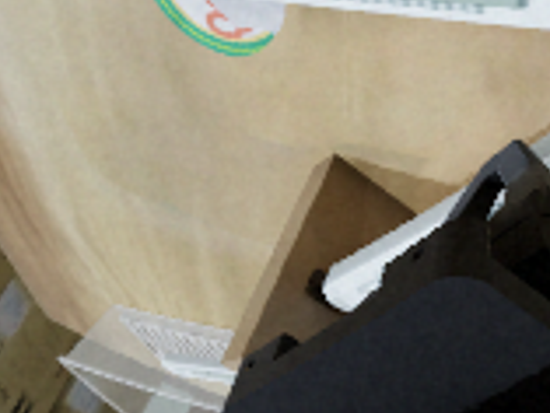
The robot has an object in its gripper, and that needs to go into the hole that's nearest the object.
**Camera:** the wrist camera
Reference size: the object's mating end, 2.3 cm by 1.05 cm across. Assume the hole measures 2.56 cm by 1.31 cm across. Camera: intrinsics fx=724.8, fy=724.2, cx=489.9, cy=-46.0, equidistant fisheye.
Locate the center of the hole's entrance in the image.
[335, 296]

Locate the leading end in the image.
[340, 296]

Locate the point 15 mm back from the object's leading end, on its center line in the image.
[361, 285]

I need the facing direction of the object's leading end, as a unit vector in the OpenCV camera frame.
[-0.66, 0.58, 0.47]

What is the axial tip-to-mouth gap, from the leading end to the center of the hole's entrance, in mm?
6

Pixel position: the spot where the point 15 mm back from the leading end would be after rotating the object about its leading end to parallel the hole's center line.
[362, 287]

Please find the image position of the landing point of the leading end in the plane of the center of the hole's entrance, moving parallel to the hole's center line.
[331, 299]

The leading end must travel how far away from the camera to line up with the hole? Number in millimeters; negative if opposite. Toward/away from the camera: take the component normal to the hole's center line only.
+2
